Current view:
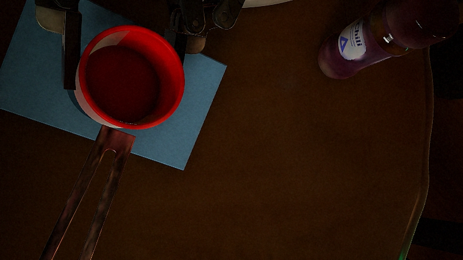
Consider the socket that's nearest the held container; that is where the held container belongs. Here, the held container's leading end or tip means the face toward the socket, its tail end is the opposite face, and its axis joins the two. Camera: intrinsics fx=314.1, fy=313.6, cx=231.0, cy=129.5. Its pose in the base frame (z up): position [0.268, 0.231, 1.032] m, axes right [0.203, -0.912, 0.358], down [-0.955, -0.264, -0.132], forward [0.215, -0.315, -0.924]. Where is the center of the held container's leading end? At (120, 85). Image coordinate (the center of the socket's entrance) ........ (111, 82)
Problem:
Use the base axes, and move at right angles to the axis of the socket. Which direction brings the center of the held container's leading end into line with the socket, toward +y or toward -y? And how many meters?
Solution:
+y, 0.0071 m
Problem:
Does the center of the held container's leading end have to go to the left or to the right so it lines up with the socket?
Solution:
left
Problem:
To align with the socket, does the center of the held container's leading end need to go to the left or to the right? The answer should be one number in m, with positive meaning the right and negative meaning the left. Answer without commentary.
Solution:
-0.0071
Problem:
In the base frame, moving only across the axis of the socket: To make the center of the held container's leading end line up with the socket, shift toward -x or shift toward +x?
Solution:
-x
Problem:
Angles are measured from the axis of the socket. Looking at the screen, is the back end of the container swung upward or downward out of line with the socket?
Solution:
upward
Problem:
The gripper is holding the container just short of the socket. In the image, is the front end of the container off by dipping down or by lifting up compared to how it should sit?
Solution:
down
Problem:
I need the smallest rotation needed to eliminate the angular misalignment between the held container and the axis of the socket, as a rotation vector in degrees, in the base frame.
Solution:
[-11, -12, -4]
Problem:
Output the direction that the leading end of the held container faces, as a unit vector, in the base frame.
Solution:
[0.09, 0.21, -0.97]
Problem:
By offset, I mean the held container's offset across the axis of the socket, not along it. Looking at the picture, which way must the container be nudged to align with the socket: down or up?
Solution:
Up
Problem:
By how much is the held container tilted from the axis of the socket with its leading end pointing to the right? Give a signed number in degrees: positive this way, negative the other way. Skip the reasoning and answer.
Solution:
-15
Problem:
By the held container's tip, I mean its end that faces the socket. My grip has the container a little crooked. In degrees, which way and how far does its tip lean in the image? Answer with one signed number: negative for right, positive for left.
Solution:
15°
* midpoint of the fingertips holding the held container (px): (121, 92)
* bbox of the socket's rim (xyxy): [65, 40, 153, 123]
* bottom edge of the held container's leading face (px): (124, 128)
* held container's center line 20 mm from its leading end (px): (128, 81)
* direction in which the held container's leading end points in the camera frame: [-0.52, -0.01, 0.86]
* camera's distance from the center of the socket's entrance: 22.3 cm
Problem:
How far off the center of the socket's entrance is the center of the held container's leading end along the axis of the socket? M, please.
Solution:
Can't tell exactly when looking along the axis: probably 0.0210 to 0.0450 m. A look from the side would help.
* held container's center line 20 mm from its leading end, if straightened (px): (118, 86)
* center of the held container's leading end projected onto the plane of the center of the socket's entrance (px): (122, 84)
